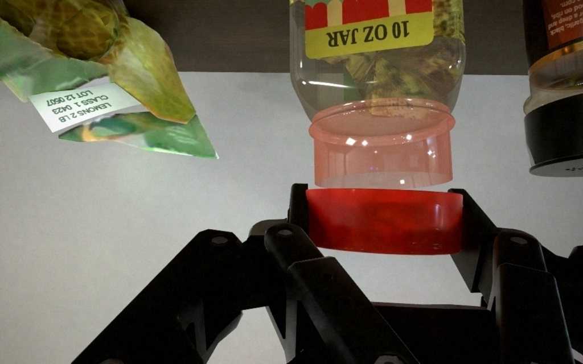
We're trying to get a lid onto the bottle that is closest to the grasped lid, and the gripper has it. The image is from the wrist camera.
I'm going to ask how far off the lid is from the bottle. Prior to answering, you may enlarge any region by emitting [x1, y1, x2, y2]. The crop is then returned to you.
[230, 0, 500, 270]
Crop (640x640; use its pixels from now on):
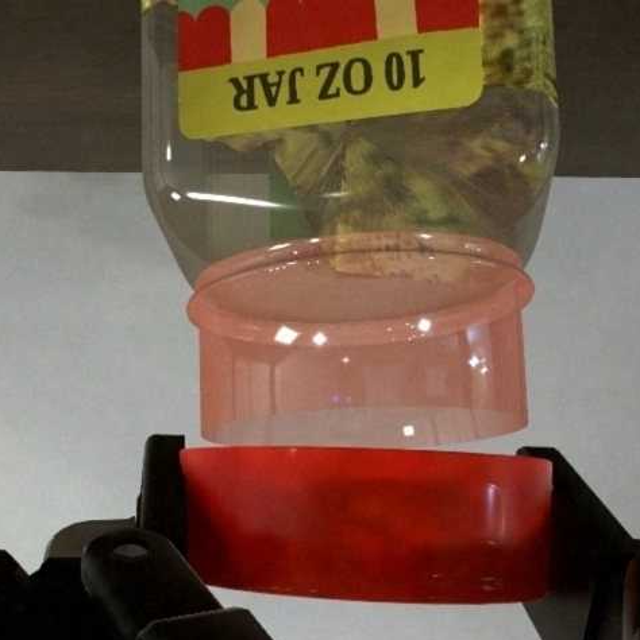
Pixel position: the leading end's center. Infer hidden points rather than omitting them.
(358, 456)
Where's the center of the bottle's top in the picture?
(354, 313)
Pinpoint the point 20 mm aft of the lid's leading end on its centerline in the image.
(355, 586)
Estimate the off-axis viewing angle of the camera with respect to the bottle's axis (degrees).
76 deg
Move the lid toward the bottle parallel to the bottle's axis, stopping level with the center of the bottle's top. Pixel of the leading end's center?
(353, 317)
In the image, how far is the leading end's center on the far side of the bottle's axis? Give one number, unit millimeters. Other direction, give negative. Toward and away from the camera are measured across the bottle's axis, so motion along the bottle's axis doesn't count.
2.8
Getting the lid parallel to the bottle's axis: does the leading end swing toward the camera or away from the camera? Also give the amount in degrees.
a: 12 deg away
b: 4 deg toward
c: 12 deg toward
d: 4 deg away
d
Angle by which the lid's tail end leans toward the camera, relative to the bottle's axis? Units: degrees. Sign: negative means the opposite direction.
-4
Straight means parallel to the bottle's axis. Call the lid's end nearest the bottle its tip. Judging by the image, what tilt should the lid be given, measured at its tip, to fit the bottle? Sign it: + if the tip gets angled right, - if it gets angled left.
-4°
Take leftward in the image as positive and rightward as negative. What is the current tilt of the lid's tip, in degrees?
-4°
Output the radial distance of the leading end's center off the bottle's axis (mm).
2.8 mm
